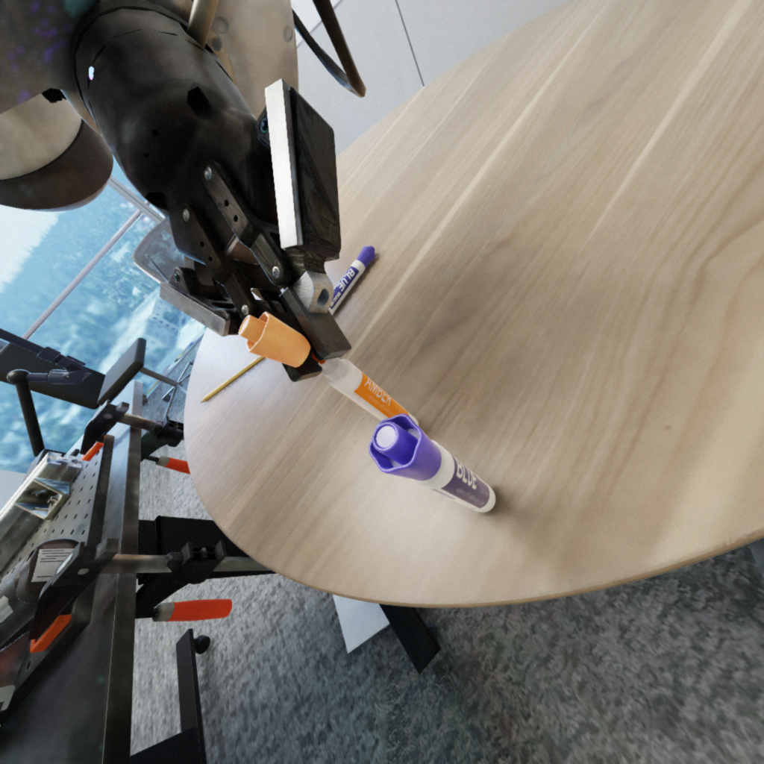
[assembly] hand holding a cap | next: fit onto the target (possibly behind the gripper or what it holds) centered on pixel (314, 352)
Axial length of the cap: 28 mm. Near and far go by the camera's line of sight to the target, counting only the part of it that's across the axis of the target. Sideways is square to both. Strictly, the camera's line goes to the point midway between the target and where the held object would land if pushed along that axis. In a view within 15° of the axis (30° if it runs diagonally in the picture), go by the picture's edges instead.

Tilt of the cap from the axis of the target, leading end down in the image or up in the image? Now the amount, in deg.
10° up
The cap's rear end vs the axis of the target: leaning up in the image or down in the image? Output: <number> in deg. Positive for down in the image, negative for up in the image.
10
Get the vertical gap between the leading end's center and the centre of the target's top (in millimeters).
6.4
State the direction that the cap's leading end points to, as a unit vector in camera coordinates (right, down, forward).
[0.67, 0.35, 0.65]
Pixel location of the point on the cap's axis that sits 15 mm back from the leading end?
[273, 339]
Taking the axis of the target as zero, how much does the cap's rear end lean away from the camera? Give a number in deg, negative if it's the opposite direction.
6
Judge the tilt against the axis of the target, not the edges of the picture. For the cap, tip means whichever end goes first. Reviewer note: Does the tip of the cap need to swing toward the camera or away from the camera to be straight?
The tip needs to swing 6° away from the camera.
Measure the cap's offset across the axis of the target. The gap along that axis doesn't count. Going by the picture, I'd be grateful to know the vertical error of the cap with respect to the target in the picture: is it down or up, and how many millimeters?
Down, 3.8 mm
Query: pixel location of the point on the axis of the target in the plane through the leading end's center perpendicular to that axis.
[305, 345]
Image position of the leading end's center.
[301, 352]
